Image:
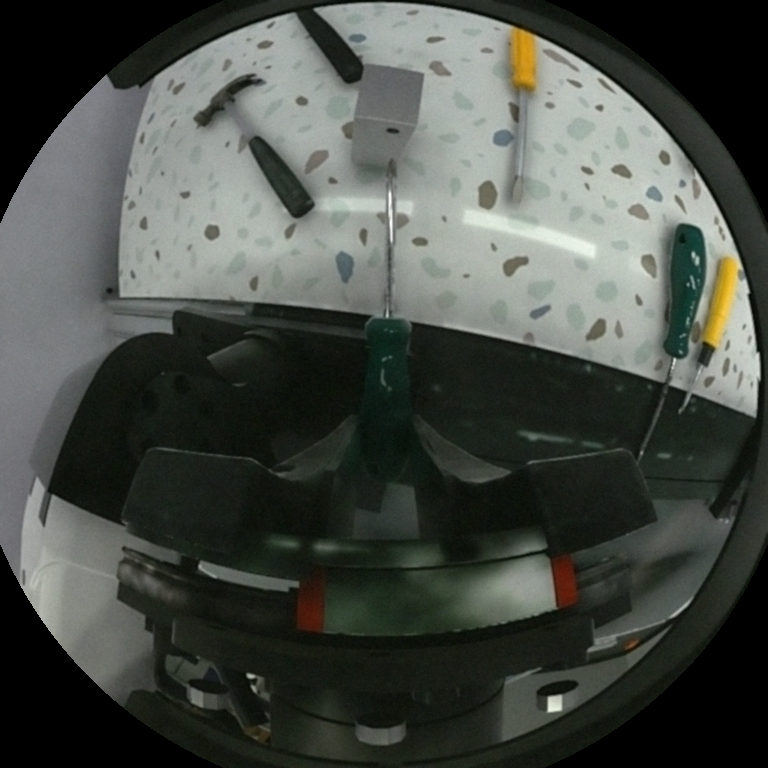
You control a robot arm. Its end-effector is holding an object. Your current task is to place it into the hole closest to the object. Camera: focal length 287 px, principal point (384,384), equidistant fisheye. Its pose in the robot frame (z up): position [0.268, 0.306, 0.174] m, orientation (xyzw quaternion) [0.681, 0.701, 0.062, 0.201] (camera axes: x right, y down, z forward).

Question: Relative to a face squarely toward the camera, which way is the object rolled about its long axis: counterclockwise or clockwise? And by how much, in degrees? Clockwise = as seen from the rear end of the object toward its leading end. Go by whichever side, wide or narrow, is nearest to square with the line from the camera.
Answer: Unclear from this view: probably between 32° clockwise and 11° counterclockwise. I'd look again from closer, or from another side.
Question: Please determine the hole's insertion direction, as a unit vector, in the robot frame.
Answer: [-0.99, 0.14, 0.00]
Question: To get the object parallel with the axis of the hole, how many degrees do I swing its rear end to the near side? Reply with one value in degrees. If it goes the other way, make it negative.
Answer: -2
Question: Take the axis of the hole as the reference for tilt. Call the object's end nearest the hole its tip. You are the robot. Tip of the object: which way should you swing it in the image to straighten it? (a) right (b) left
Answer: a
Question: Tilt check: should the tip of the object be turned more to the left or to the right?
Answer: right
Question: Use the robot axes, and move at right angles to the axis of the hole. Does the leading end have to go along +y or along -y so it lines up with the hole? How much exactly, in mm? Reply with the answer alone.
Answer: -y, 2.3 mm
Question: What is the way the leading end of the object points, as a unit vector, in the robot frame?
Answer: [-1.00, 0.03, -0.01]
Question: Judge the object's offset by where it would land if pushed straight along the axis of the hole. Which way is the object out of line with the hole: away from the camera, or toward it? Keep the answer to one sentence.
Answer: It is out of line toward the camera.
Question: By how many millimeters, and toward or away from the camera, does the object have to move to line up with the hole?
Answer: 4.0 mm away from the camera.
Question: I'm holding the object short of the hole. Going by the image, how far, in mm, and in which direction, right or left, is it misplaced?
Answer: 1.4 mm, right
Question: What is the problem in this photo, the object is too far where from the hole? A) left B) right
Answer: B
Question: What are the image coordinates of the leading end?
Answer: (392,158)
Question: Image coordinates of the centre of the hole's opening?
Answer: (392,130)
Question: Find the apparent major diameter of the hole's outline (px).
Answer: 14 px
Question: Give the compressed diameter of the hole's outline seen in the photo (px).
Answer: 6 px
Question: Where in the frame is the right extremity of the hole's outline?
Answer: (400,131)
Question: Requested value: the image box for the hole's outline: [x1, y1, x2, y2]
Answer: [385, 127, 400, 133]
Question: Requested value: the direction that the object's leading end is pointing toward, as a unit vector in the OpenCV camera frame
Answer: [0.02, -0.93, -0.37]
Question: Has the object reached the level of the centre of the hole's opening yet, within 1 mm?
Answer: no
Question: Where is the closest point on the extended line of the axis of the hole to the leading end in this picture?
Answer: (388,160)
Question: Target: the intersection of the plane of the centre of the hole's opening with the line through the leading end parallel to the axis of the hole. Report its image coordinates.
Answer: (396,127)
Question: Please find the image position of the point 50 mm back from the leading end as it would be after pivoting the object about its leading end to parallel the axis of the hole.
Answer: (377,263)
